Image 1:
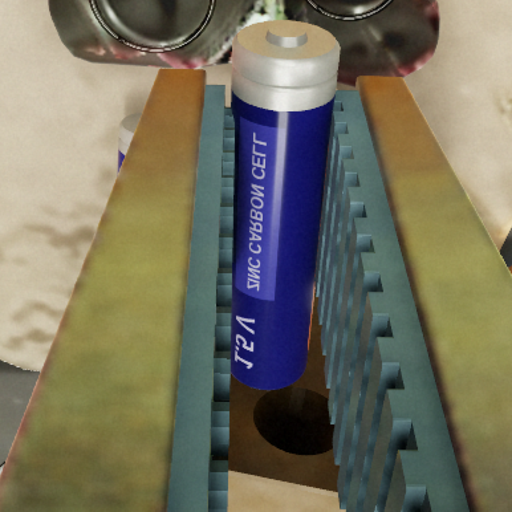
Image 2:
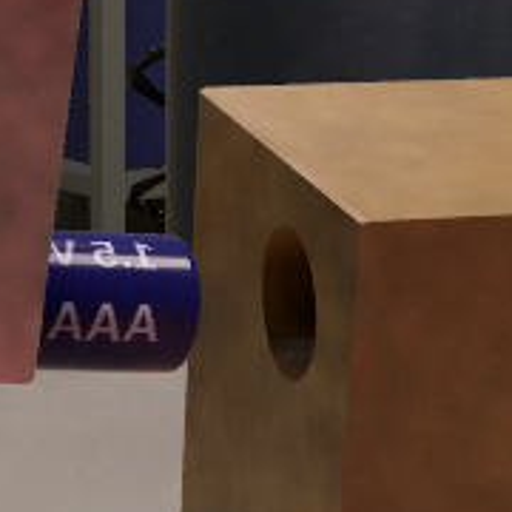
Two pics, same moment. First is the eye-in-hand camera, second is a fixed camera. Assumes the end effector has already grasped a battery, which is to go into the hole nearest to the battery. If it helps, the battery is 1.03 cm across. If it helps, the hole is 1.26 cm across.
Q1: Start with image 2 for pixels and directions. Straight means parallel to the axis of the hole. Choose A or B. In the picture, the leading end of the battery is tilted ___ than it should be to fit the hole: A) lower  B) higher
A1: A
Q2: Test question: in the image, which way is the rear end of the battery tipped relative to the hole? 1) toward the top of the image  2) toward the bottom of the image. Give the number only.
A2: 1
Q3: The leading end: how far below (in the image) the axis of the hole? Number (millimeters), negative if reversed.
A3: -0.4
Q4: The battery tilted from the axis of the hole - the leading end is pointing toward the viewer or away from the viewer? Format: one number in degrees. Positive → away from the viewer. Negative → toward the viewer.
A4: 7
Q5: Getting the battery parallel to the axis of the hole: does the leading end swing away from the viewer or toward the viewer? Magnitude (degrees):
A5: toward, 7 degrees
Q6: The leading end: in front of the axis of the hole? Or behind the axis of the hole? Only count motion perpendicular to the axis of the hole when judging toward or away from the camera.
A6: in front
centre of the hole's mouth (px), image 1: (299, 419)
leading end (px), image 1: (266, 361)
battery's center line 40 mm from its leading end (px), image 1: (284, 72)
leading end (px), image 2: (177, 303)
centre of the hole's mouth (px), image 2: (288, 302)
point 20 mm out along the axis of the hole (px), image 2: (43, 317)
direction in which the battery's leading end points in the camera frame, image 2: [0.94, 0.06, 0.33]
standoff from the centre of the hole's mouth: 11.0 mm
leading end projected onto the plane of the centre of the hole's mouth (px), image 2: (315, 295)
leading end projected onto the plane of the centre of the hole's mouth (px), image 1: (254, 425)
